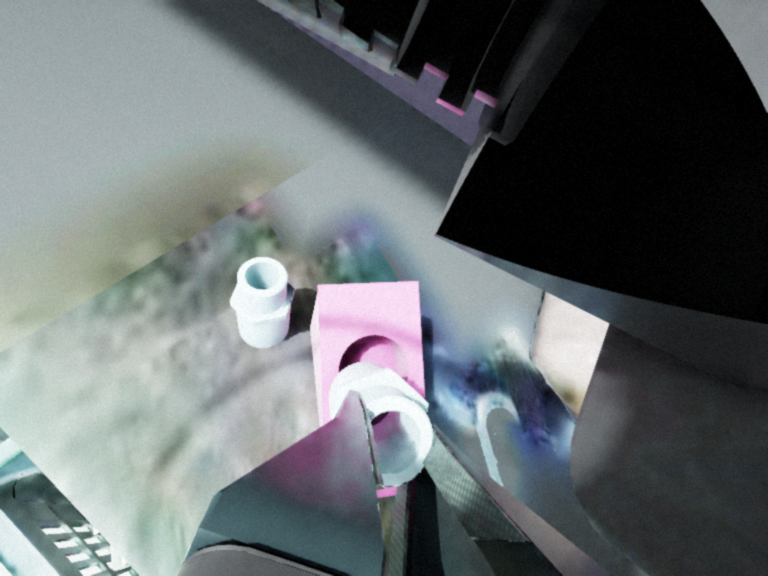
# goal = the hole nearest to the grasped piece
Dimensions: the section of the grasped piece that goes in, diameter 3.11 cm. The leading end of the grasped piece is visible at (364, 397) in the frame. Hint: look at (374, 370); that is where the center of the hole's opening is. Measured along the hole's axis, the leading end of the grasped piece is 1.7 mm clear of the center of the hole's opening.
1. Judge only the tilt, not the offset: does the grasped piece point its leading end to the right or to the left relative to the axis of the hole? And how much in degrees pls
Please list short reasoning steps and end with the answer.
Leading end at (364, 397)
50 mm back along its center line: (384, 430)
If it were straight, that would be at (383, 431)
The difference has a component of 1.0 px to the right
At about 3.18 px/mm, that's 1.0 / 3.18 = 0.3 mm
Its tail end leans asin(0.3 / 50) = 0° that way
Answer: 0°
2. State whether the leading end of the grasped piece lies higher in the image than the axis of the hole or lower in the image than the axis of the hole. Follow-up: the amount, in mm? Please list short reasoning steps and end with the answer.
Leading end at (364, 397), hole at (374, 370)
Gap along the axis ≈ 1.7 mm
Pushed straight in, it lands at (363, 396)
Its miss has a component of 25.0 px toward the bottom of the picture
Scale that way ≈ 2.26 px/mm
Offset = 25.0 / 2.26 = 11.1 mm
Answer: Lower, 11.1 mm
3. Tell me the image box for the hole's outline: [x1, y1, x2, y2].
[338, 335, 408, 407]
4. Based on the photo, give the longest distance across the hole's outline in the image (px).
73 px
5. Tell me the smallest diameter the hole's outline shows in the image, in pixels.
69 px
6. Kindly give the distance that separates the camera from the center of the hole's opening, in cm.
17.2 cm
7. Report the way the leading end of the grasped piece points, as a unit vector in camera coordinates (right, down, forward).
[-0.18, 0.08, 0.98]
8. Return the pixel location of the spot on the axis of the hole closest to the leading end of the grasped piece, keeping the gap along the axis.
(374, 371)
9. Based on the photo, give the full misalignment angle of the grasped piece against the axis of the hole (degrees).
1°
